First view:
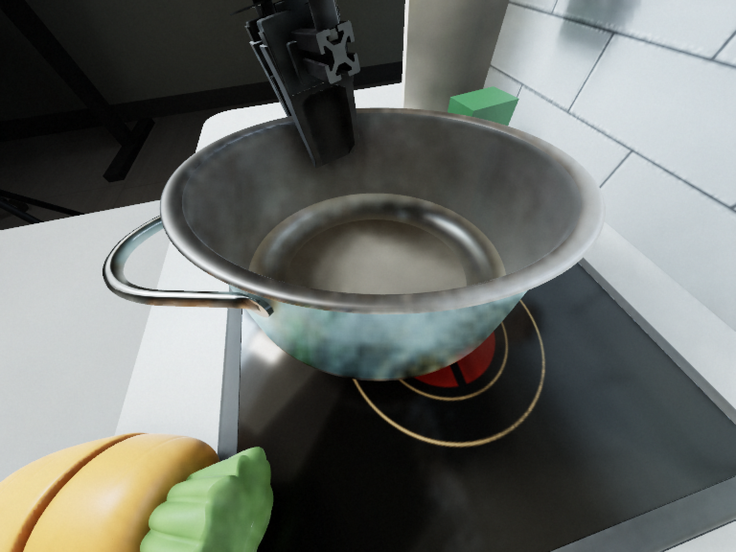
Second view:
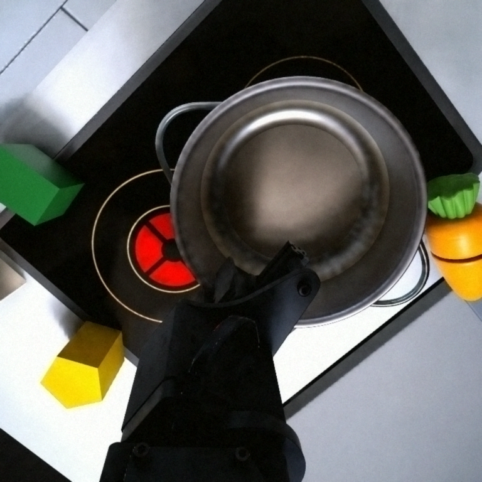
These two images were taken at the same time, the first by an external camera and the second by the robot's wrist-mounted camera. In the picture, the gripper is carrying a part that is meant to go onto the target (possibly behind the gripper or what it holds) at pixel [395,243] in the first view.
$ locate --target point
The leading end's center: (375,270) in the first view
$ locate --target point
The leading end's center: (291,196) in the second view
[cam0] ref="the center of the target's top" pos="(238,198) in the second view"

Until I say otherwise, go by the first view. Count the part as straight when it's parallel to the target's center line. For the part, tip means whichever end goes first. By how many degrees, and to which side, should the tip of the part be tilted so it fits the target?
2° to the right

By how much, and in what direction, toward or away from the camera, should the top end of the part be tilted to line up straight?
9° toward the camera

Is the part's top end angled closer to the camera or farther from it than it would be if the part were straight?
It's angled farther from the camera.

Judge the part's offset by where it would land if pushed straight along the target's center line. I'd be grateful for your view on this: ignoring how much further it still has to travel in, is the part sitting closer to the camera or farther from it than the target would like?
closer

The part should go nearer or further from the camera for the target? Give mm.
Further, 30.9 mm.

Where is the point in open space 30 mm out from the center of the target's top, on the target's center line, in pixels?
(398,203)

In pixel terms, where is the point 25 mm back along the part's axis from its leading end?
(376,226)

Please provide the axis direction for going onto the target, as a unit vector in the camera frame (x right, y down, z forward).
[0.05, 0.56, 0.83]

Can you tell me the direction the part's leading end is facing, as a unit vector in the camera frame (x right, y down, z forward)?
[0.01, 0.69, 0.73]

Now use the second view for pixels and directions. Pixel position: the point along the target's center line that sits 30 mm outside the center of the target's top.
(239,205)

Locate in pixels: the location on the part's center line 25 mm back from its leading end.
(292,203)

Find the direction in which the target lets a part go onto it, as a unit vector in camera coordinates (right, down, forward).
[-0.04, -0.24, 0.97]

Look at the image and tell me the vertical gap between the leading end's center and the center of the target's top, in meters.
0.0156

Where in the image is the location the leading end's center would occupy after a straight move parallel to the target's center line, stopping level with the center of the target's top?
(287,193)

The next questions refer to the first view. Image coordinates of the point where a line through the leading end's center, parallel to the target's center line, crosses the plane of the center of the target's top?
(376,287)
